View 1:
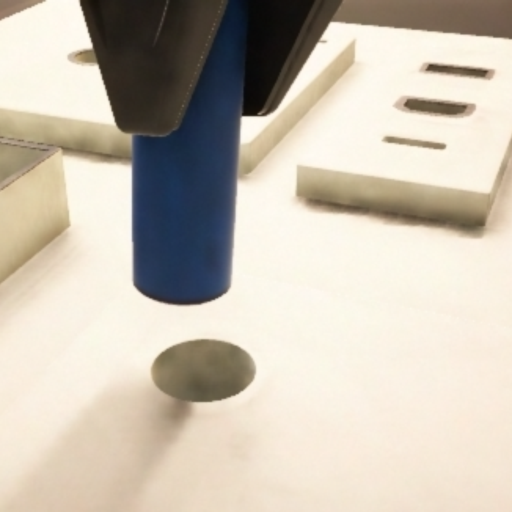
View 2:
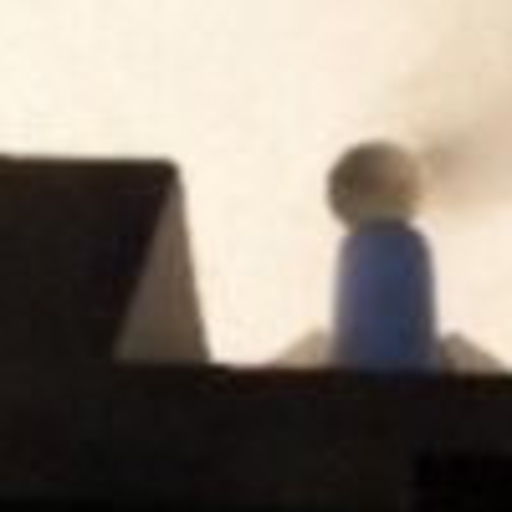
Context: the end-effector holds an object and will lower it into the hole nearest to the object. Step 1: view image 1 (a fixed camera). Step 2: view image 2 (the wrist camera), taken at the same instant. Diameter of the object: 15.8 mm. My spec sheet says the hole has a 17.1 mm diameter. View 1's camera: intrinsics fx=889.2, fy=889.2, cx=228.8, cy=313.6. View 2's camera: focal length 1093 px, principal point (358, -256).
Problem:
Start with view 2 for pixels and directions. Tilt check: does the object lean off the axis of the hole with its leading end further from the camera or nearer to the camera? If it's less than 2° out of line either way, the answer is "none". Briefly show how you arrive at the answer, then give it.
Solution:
If it were straight, the object would be seen about 32° from end-on
It's seen about 32° from end-on
Its tail end leans 32 - 32 = 0°
=> none
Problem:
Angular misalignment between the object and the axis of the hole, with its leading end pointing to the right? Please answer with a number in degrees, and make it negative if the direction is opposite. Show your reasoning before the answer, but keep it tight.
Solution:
Leading end at (384, 263)
20 mm back along its center line: (384, 345)
If it were straight, that would be at (395, 345)
The difference has a component of 11.0 px to the left
At about 7.09 px/mm, that's 11.0 / 7.09 = 1.6 mm
Its tail end leans asin(1.6 / 20) = 5° that way, so its leading end points to the right
=> +5
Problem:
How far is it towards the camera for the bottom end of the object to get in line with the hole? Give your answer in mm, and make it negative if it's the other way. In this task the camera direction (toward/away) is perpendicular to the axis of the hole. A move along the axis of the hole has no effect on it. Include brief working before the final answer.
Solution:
View 2: leading end at (384, 263), hole at (377, 188)
View 1: leading end at (182, 282), hole at (203, 368)
Let g be the gap along the axis, d the offset away from view 2's camera, and s the offset to the right in view 2
s ≈ -0.6 mm
In view 2 it looks 11.1 mm out along the axis: 0.48 g + 0.88 d = 11.1
In view 1 it looks 13.8 mm out along the axis: 0.8 g + 0.43 d - 0.41 s = 13.8
Solving: g = 14.4 mm, d = 4.8 mm
=> +4.8
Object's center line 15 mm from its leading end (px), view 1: (184, 195)
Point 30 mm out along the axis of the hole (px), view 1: (198, 203)
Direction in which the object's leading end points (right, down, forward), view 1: [-0.05, 0.86, 0.50]
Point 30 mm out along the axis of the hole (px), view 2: (392, 294)
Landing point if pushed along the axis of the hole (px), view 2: (377, 215)
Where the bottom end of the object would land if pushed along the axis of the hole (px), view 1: (185, 355)
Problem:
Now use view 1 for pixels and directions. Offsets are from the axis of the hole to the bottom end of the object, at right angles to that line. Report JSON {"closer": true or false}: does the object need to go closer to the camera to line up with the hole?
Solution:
{"closer": true}
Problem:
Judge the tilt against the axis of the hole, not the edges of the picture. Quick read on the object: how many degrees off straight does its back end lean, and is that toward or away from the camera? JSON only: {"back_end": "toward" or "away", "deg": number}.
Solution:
{"back_end": "away", "deg": 3}
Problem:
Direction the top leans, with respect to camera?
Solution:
Away from the camera.
